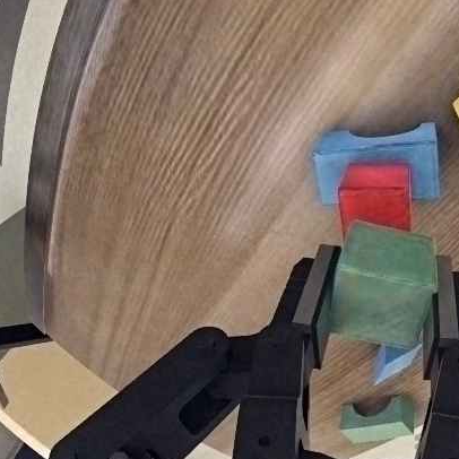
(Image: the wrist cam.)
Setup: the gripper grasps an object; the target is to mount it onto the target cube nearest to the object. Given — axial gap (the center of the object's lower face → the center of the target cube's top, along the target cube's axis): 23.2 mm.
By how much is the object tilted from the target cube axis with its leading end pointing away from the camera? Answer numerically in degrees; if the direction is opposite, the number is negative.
1.3

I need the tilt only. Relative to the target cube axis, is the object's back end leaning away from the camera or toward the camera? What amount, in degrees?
toward, 1.3 degrees

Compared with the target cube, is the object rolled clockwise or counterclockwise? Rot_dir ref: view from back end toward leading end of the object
clockwise

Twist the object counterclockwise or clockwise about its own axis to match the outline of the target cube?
counterclockwise

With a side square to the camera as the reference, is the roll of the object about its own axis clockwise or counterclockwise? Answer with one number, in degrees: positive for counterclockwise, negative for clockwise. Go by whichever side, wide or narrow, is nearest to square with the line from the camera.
-7.5

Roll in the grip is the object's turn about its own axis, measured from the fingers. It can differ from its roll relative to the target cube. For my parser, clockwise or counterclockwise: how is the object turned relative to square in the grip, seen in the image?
clockwise

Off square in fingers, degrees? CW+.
+9.3°

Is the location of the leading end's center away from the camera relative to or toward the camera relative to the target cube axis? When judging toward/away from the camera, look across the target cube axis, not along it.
away

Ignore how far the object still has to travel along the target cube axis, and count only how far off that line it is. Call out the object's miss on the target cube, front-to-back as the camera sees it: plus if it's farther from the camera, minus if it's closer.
+2.0 mm

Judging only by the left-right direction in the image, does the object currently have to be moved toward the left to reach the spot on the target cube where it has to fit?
Yes

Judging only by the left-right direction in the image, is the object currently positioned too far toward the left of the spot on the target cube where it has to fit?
No

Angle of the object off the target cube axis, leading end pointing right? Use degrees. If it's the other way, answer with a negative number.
0.8
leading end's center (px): (385, 260)
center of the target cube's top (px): (374, 220)
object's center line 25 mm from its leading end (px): (379, 305)
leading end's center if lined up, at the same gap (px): (369, 253)
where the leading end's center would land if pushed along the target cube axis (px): (388, 226)
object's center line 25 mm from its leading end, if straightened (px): (380, 307)
